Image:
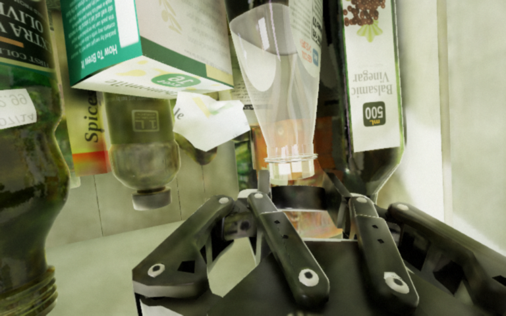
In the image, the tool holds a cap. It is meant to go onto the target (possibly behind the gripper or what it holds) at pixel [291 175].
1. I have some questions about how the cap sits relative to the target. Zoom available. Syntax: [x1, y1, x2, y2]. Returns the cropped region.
[240, 150, 340, 250]
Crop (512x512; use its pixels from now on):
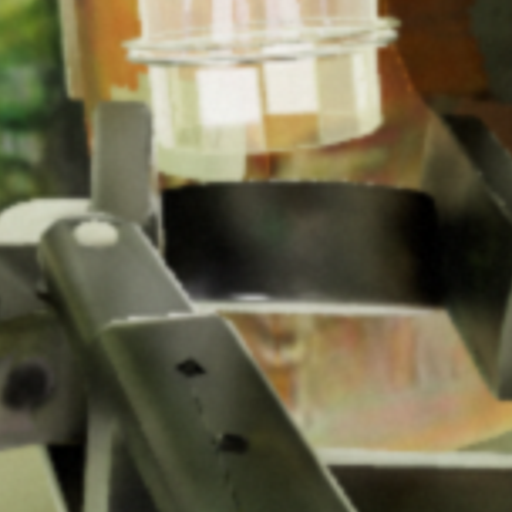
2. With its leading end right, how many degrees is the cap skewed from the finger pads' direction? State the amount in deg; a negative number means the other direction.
-1
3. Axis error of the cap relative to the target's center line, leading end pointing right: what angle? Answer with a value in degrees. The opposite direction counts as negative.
3
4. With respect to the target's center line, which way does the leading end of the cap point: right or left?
right
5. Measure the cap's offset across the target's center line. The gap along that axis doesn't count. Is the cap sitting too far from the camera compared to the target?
No
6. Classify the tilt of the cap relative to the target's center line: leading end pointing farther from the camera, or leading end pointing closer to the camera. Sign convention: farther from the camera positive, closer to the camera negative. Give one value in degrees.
20
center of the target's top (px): (266, 132)
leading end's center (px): (290, 196)
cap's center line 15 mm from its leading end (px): (293, 307)
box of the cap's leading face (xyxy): [151, 178, 434, 211]
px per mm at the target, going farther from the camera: 1.1
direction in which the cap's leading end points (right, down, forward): [0.02, -0.97, 0.25]
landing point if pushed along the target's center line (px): (286, 148)
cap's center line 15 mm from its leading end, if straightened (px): (298, 302)
